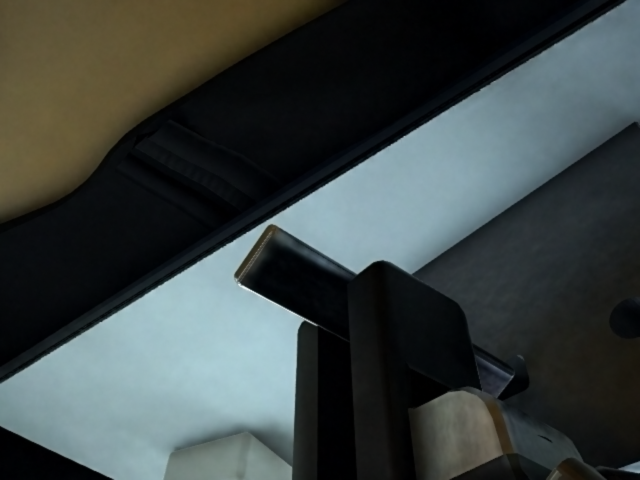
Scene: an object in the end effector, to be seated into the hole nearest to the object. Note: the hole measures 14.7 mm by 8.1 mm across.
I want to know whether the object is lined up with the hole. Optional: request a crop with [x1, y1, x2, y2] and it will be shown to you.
[410, 320, 570, 480]
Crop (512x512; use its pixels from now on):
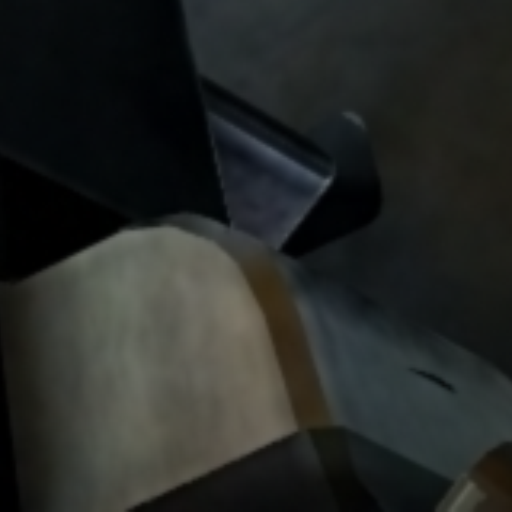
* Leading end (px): (276, 220)
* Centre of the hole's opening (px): (275, 205)
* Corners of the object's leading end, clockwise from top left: (309, 136), (348, 170), (243, 305), (208, 267)
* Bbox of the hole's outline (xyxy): [173, 102, 389, 307]
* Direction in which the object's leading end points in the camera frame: [0.76, 0.47, 0.44]
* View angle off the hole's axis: 43.3 deg
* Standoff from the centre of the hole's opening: 2 mm
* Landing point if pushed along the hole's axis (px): (296, 232)
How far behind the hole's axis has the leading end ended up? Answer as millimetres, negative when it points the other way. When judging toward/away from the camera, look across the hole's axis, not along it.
-2
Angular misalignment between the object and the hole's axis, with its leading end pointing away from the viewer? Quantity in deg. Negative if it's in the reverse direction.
1.5
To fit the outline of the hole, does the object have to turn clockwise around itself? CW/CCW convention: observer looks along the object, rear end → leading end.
Yes
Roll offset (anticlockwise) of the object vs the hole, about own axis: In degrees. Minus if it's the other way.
29.4
